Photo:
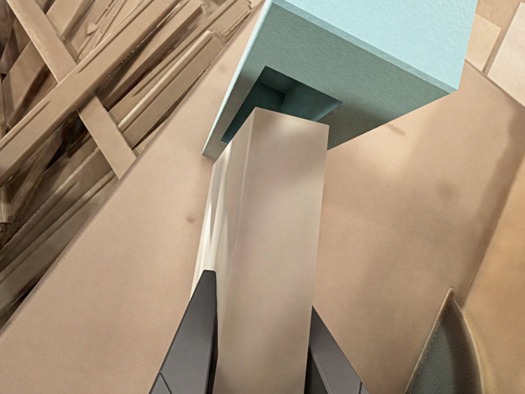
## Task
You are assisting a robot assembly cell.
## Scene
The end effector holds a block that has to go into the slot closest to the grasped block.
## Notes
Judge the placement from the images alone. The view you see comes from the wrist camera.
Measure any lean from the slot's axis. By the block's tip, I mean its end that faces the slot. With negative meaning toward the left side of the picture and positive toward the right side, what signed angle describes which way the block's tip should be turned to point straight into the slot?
+11°

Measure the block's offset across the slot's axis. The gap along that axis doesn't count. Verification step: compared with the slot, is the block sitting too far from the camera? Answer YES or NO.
YES
